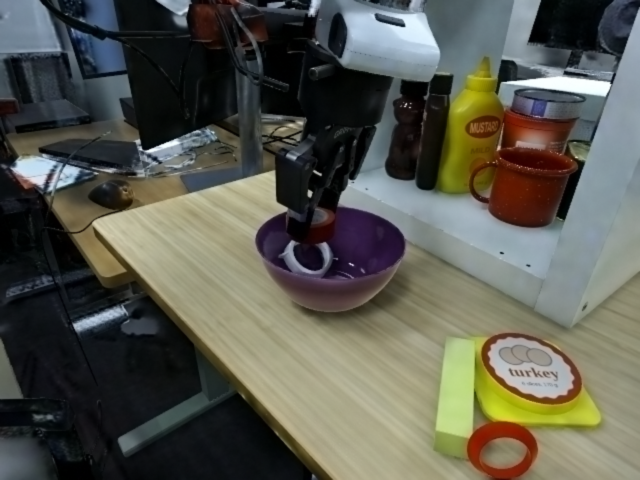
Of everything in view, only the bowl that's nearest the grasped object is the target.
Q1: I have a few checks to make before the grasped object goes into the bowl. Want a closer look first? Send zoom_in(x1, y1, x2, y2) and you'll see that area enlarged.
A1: zoom_in(160, 110, 450, 400)
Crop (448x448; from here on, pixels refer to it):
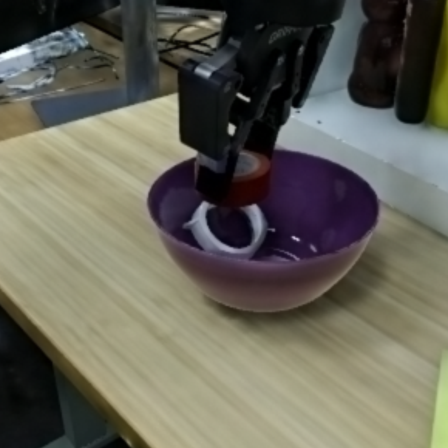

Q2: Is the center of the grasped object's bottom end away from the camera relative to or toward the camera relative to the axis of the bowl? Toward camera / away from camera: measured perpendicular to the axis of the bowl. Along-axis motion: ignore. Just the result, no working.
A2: away

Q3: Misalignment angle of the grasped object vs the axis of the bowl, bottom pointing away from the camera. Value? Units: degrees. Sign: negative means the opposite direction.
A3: 1
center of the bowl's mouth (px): (263, 196)
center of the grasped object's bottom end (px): (233, 189)
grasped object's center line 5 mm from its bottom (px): (233, 182)
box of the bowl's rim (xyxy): [150, 148, 377, 261]
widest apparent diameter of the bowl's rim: 228 px
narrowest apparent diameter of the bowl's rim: 112 px
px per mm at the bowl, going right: 1.5
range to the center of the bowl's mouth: 44.3 cm
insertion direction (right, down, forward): [-0.03, 0.87, 0.49]
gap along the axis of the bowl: 1.7 mm
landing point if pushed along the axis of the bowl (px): (233, 191)
